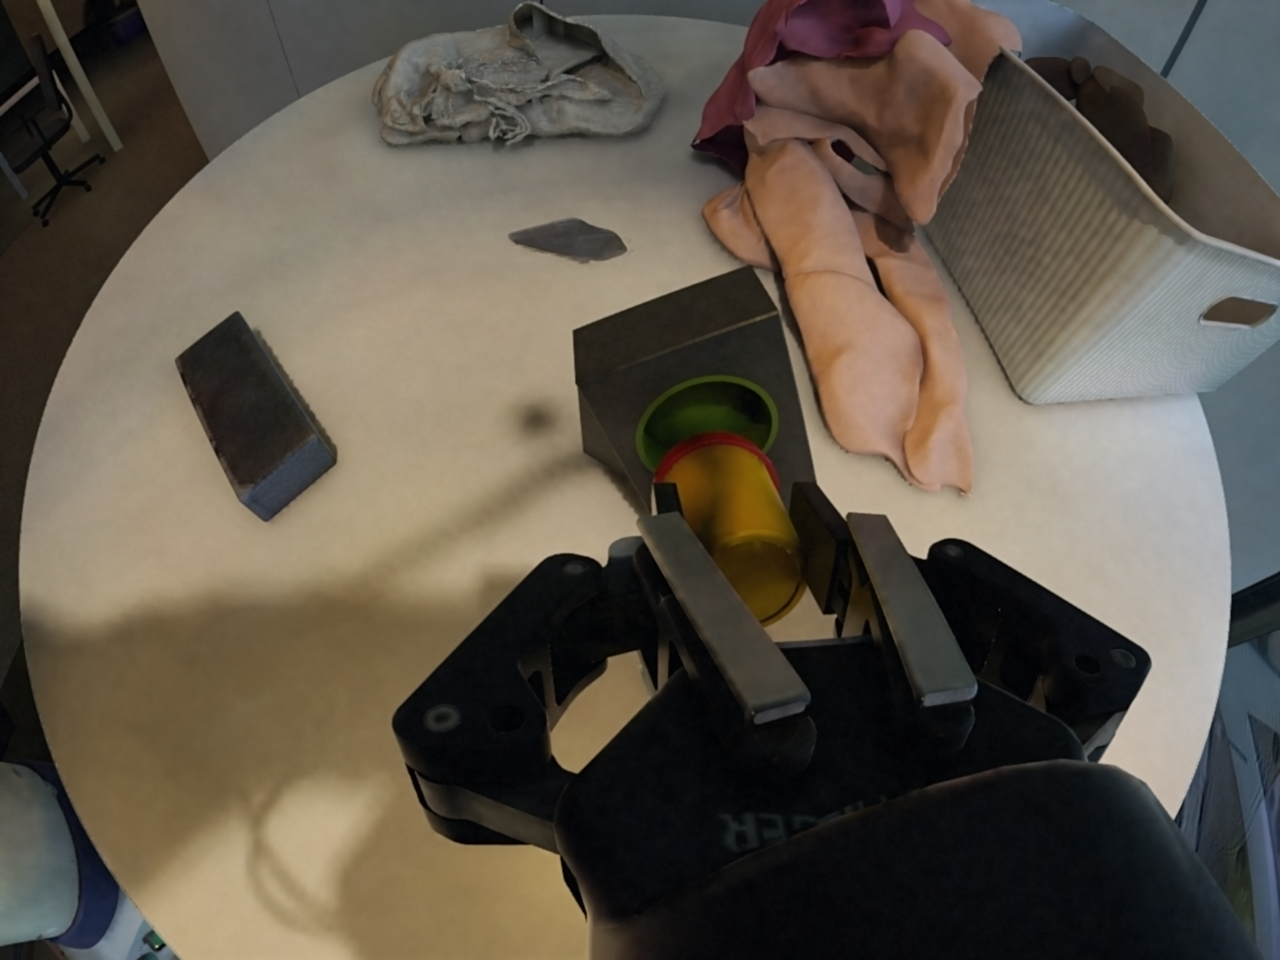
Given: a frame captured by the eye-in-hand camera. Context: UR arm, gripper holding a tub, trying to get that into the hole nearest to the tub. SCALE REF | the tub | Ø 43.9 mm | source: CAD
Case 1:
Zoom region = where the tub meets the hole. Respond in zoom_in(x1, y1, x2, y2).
zoom_in(480, 290, 900, 710)
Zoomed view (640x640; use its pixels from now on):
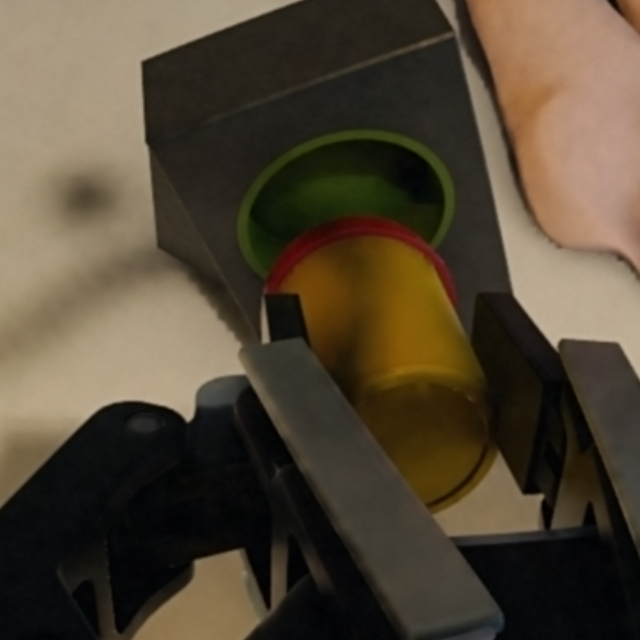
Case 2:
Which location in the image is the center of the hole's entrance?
(347,220)
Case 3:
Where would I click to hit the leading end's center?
(352,297)
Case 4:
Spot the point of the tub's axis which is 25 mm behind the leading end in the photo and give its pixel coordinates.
(374,356)
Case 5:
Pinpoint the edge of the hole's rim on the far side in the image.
(366,285)
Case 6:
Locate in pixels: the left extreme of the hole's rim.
(251,248)
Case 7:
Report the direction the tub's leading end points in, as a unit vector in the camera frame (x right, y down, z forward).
[-0.07, -0.48, 0.88]
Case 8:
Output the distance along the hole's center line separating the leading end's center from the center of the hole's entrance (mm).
8 mm
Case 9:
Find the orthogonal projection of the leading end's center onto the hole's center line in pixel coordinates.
(355,246)
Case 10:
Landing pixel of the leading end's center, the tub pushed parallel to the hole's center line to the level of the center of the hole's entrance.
(345,271)
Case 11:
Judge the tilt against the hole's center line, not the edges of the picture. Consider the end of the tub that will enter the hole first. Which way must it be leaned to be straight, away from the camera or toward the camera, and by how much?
Toward the camera, 17°
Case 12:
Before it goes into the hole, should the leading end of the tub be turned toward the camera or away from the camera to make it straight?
toward
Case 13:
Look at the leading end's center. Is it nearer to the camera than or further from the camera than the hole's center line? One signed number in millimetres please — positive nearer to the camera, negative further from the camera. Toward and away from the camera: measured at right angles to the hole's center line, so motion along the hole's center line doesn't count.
-16
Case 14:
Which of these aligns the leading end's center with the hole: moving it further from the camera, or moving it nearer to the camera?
nearer
